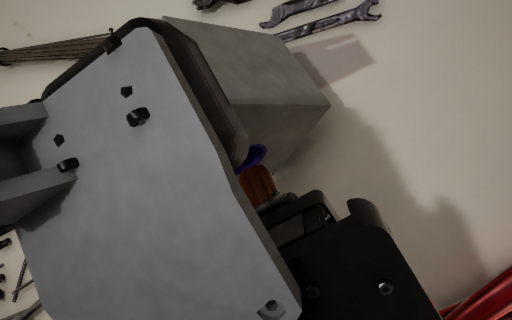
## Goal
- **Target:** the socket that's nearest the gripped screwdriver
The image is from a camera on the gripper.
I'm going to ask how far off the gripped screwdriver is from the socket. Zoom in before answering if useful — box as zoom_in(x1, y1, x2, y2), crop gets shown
zoom_in(210, 110, 310, 210)
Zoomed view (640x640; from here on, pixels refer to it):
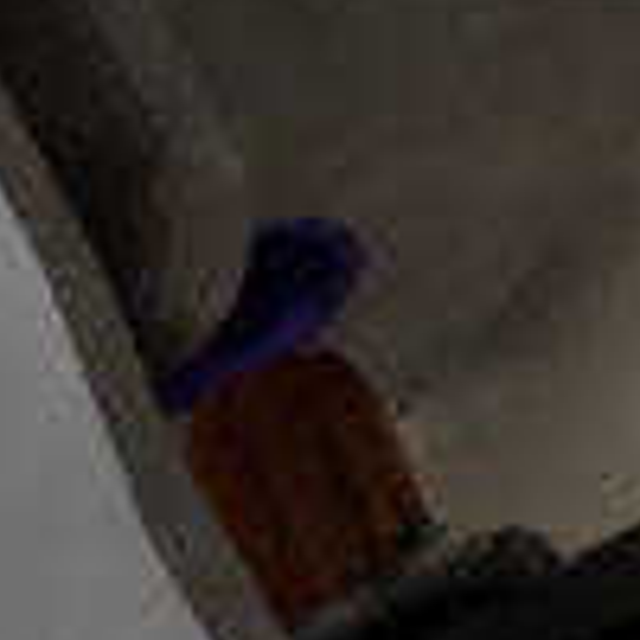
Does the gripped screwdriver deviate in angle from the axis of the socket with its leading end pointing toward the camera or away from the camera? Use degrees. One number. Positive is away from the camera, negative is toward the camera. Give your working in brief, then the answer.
If it were straight, the gripped screwdriver would be seen about 66° from end-on
It's seen about 67° from end-on
Its rear end leans 67 - 66 = 1° away from the camera, so its leading end points toward the camera
So: -1
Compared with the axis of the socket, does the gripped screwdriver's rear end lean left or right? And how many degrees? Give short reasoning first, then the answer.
Leading end at (270, 398)
10 mm back along its center line: (315, 502)
If it were straight, that would be at (328, 495)
The difference has a component of 14.9 px left
At about 12.4 px/mm, that's 14.9 / 12.4 = 1.2 mm
Its rear end leans asin(1.2 / 10) = 7° that way, so its leading end points right
So: left, 7 degrees
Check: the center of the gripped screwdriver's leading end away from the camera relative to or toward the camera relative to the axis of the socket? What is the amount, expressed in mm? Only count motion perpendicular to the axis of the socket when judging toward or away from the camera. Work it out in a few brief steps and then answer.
Leading end at (270, 398), socket at (216, 325)
Gap along the axis ≈ 6.2 mm
Pushed straight in, it lands at (236, 339)
Its miss has a component of 22.6 px away from the camera
Scale that way ≈ 5.21 px/mm
Offset = 22.6 / 5.21 = 4.3 mm
So: away, 4.3 mm
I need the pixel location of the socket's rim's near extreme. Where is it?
(182, 268)
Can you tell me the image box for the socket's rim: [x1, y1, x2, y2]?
[86, 233, 342, 411]
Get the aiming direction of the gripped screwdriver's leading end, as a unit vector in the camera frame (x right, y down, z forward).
[-0.36, -0.83, 0.42]
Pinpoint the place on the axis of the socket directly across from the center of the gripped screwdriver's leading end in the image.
(251, 384)
